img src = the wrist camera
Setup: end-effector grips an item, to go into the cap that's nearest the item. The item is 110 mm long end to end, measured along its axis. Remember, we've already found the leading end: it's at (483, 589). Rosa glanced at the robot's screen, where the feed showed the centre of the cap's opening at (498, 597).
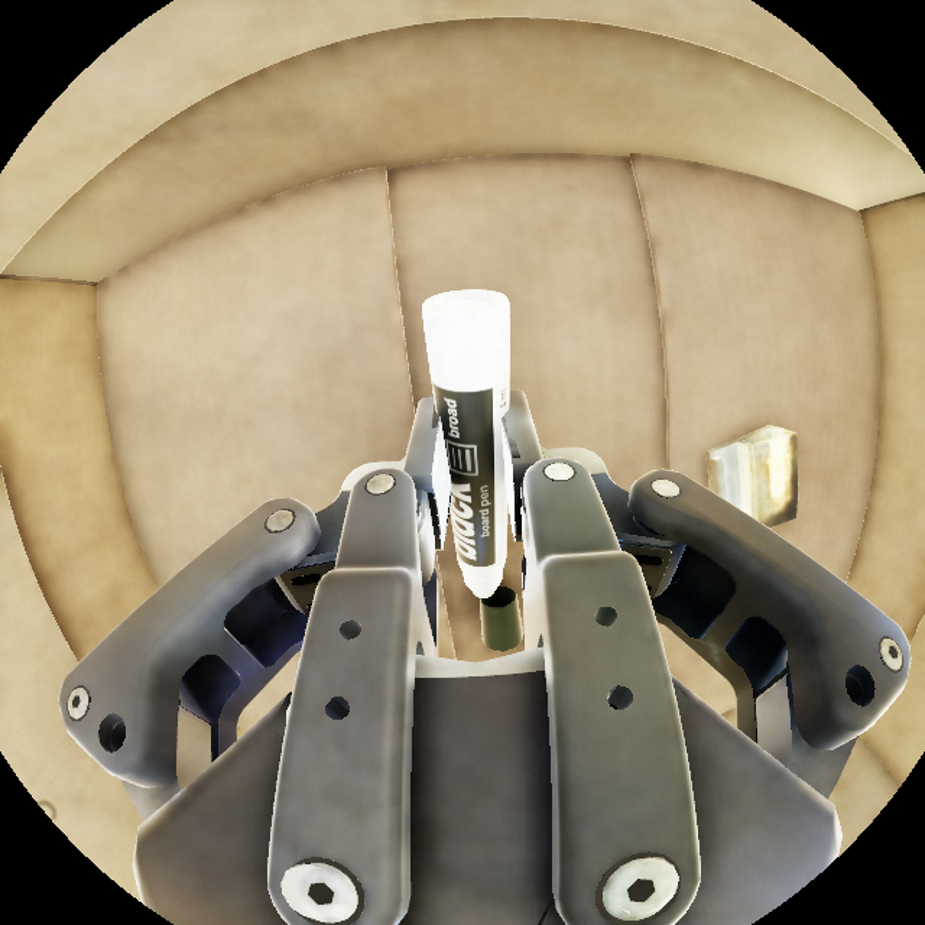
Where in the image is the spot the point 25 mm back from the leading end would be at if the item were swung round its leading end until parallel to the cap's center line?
(476, 534)
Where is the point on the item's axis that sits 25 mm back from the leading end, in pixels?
(481, 552)
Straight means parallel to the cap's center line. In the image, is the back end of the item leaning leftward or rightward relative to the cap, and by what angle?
Rightward, 3°
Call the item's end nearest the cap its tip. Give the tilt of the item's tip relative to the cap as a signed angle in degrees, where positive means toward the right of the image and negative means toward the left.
-3°
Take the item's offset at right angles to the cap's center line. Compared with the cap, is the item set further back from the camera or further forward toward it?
Further forward
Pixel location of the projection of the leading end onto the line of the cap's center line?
(496, 583)
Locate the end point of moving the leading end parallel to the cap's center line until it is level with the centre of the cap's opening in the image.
(485, 603)
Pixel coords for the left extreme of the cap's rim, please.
(480, 599)
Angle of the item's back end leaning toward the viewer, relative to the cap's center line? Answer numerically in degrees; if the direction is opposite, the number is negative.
+25
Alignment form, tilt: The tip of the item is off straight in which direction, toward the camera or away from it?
The tip is off straight by 25° away from the camera.
